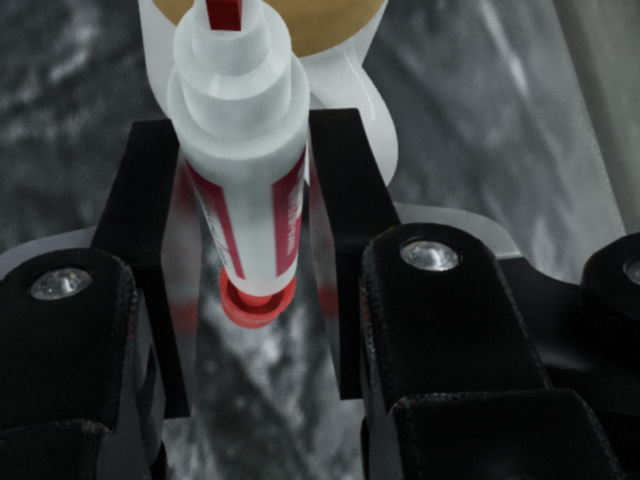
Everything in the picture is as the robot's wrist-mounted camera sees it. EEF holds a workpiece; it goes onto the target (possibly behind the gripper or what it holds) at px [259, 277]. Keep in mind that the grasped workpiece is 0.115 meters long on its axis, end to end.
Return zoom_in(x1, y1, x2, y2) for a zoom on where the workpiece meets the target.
zoom_in(210, 200, 320, 310)
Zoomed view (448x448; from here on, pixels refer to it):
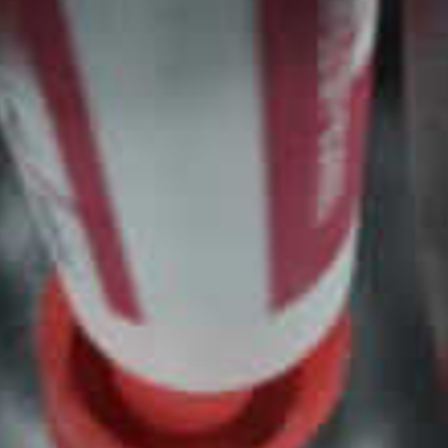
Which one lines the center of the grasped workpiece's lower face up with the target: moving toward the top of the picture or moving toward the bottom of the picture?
down
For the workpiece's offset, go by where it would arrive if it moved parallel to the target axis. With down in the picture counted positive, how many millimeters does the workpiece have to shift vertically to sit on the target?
3 mm
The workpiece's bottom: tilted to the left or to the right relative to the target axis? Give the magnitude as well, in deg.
right, 6°
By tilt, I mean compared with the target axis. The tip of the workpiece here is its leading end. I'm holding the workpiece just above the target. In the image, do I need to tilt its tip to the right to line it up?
No
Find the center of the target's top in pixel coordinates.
[201, 316]
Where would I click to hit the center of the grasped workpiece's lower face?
[207, 251]
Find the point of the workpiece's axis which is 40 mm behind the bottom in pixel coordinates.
[182, 61]
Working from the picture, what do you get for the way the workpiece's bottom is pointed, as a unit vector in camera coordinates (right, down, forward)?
[-0.05, 0.24, 0.97]
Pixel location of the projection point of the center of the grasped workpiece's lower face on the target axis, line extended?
[203, 309]
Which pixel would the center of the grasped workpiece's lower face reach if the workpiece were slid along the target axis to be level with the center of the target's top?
[205, 258]
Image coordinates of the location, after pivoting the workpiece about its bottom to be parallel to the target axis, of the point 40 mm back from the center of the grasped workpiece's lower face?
[270, 56]
